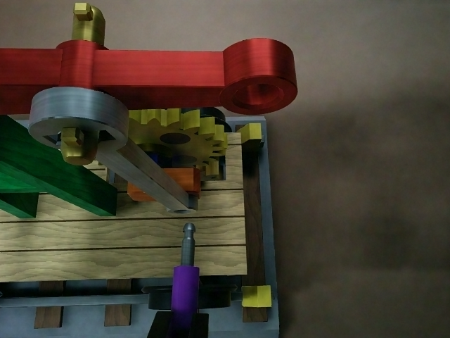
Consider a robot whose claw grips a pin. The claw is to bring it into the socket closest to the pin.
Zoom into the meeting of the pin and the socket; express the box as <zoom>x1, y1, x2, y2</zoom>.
<zoom>140, 190, 250, 300</zoom>
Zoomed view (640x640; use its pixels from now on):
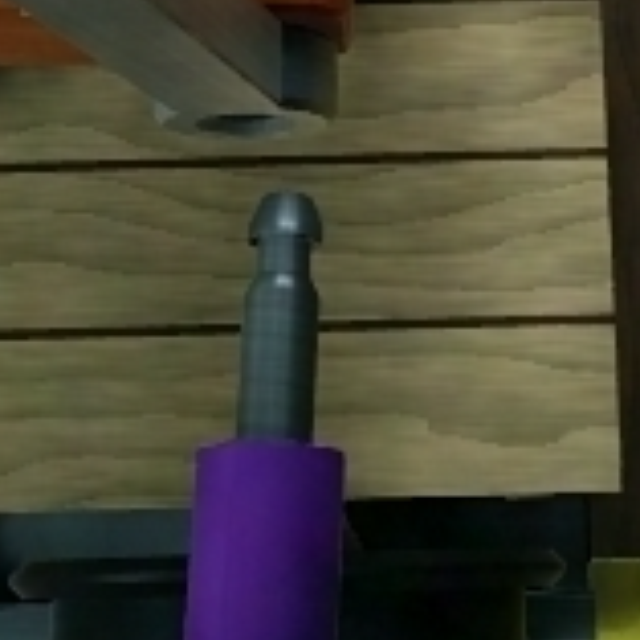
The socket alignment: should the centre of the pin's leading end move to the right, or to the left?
Left
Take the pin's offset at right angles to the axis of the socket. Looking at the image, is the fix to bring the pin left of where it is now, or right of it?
The fix is to bring it left.
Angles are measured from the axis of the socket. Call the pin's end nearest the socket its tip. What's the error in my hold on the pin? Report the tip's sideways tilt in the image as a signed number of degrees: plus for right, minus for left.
3°
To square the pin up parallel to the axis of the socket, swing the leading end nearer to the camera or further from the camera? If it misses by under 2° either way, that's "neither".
Nearer
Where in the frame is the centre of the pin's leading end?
[288, 198]
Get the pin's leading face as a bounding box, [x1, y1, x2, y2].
[255, 189, 320, 206]
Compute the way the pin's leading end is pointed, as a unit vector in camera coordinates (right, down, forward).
[0.02, -0.92, 0.40]
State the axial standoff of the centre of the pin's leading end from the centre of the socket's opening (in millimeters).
6.4 mm
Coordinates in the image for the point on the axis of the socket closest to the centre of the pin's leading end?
[245, 201]
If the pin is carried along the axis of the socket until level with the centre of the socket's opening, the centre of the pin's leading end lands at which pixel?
[287, 118]
